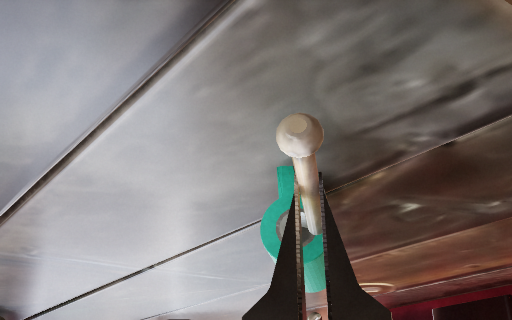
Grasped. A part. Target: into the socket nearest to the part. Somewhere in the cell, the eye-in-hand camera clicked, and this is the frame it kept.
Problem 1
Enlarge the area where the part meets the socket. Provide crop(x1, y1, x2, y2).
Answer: crop(240, 170, 390, 320)
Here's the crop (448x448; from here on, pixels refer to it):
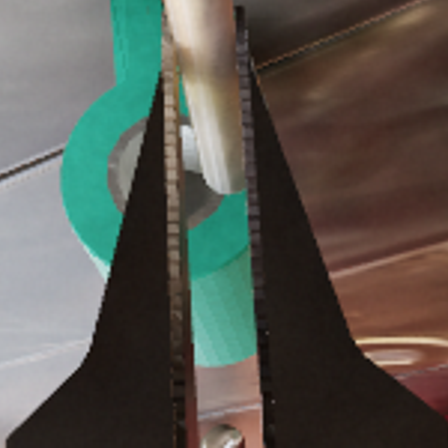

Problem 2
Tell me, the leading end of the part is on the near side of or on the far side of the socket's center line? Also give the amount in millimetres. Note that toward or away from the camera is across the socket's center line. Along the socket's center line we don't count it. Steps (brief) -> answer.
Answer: Leading end at (229, 171), socket at (167, 171)
Gap along the axis ≈ 3.8 mm
Pushed straight in, it lands at (232, 183)
Its miss has a component of 31.8 px to the near side
Scale that way ≈ 10.0 px/mm
Offset = 31.8 / 10.0 = 3.2 mm
Answer: Near side, 3.2 mm

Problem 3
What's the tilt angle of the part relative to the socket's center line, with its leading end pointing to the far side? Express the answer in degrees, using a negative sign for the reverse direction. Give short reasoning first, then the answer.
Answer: Leading end at (229, 171)
30 mm back along its center line: (203, 31)
If it were straight, that would be at (194, 52)
The difference has a component of 17.6 px to the far side
At about 11.94 px/mm, that's 17.6 / 11.94 = 1.5 mm
Its rear end leans asin(1.5 / 30) = 3° that way, so its leading end points to the near side
Answer: -3

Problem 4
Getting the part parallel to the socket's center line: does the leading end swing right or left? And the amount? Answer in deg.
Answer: Right, 2 deg
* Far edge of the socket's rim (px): (152, 126)
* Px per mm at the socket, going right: 10.4
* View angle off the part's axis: 21 deg
